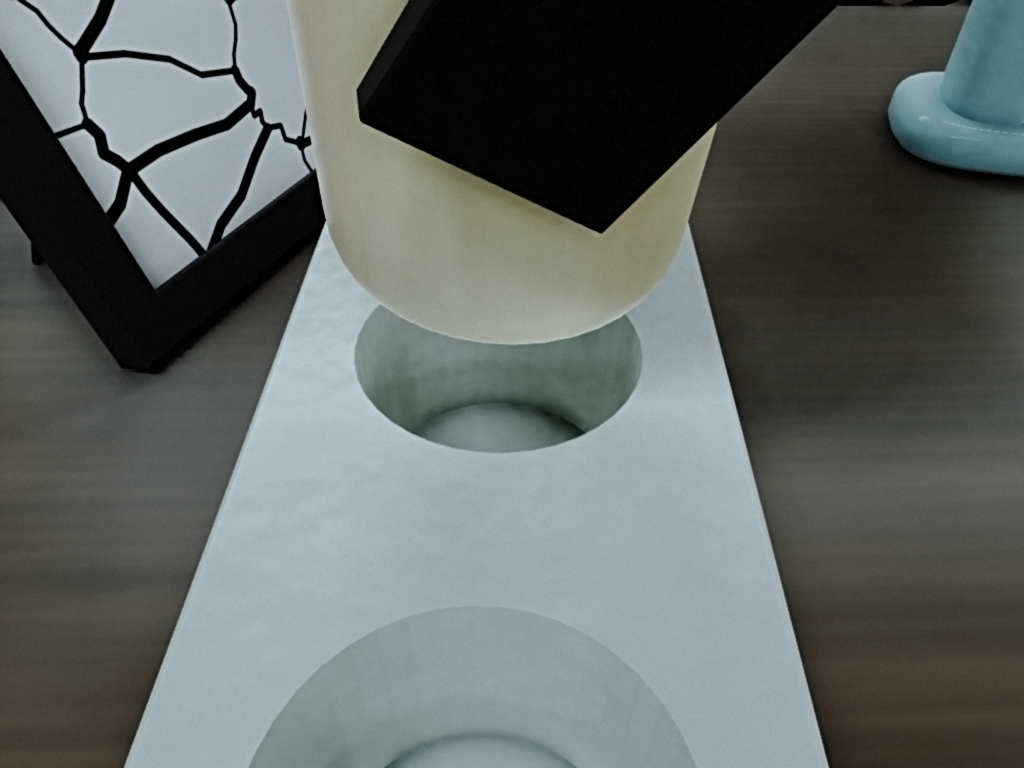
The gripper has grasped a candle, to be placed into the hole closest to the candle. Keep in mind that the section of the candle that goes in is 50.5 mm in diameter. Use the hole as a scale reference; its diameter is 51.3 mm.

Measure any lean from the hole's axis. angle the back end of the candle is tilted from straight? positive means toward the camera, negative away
+9.6°

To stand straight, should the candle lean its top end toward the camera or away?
away

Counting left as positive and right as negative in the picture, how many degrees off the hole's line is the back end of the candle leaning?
-2.1°

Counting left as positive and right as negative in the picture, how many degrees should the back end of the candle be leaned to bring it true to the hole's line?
2.1°

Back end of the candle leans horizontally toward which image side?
Right

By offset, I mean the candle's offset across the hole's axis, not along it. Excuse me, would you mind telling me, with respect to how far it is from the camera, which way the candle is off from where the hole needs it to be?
Too near the camera

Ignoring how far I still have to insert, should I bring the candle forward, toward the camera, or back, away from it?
I should bring it back.

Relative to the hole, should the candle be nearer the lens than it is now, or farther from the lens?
Farther

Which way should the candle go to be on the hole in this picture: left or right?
left

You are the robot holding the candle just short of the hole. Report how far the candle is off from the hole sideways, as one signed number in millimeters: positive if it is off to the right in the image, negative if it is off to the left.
+0.9 mm
